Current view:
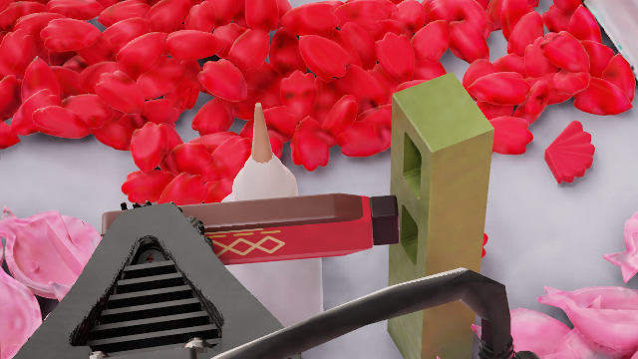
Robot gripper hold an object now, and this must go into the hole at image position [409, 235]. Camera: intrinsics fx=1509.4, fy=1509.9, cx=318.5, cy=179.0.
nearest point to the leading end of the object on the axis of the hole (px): (393, 242)
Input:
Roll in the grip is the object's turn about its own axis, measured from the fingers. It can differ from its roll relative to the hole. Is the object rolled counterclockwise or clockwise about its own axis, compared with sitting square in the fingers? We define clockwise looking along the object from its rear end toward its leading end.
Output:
clockwise
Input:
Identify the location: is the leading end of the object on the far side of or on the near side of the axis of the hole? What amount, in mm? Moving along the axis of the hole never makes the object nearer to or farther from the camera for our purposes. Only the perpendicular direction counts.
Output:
12.0 mm to the near side
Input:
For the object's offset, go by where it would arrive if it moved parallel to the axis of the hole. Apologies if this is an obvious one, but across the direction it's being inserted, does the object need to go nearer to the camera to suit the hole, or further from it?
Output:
further
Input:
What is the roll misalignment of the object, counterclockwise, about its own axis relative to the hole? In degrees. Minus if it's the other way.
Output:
-2
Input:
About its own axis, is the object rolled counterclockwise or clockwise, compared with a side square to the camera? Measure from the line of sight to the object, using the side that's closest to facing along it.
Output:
counterclockwise
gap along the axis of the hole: 4.9 mm
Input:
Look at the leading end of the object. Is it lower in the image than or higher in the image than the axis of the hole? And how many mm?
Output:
5.2 mm higher
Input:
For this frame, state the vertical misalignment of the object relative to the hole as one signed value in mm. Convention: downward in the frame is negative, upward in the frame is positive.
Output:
+5.2 mm
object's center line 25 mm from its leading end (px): (302, 227)
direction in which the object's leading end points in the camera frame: [1.00, -0.08, -0.01]
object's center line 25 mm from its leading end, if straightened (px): (311, 253)
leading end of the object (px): (398, 219)
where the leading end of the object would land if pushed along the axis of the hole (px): (414, 212)
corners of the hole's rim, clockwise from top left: (402, 202), (418, 226), (416, 268), (400, 244)
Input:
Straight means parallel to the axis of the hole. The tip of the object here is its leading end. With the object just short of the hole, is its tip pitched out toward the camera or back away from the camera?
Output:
Out toward the camera
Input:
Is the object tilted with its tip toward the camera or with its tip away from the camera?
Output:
It's tilted 15° with its tip toward the camera.
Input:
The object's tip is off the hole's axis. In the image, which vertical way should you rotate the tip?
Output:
Up
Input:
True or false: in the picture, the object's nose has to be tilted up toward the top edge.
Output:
True
